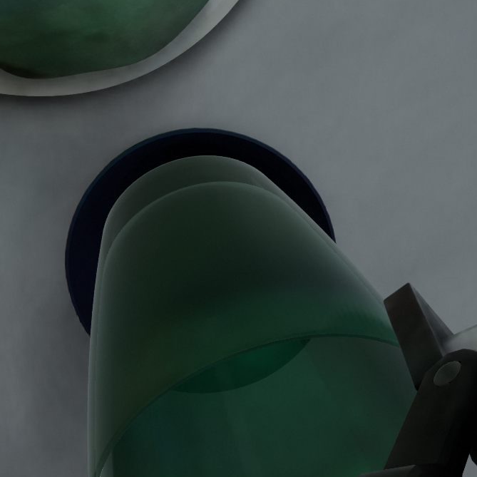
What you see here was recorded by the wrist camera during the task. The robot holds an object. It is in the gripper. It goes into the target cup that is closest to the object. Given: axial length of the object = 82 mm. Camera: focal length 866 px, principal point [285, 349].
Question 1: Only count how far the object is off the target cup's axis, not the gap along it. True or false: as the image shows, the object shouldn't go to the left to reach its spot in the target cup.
True

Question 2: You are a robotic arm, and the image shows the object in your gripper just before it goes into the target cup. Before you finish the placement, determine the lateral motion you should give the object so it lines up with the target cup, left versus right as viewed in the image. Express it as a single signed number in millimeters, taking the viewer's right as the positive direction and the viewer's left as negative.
+2.8 mm

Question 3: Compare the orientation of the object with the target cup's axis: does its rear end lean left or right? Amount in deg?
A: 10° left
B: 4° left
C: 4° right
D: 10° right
D

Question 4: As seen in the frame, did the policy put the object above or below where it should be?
Above

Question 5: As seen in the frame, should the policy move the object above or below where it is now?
Below

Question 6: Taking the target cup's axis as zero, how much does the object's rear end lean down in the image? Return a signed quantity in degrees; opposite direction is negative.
24

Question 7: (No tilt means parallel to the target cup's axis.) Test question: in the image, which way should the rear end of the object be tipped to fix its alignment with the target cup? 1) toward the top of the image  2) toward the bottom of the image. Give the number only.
1
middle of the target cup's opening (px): [204, 266]
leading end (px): [195, 235]
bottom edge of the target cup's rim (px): [208, 388]
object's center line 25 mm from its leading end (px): [218, 294]
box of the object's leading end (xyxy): [101, 152, 285, 307]
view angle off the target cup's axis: 15°
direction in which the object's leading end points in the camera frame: [-0.30, -0.68, 0.67]
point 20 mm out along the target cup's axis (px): [209, 285]
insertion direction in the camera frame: [-0.15, -0.34, 0.93]
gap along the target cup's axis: 11.6 mm
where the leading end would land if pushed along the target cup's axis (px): [193, 226]
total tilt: 26°
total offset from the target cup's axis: 12.2 mm
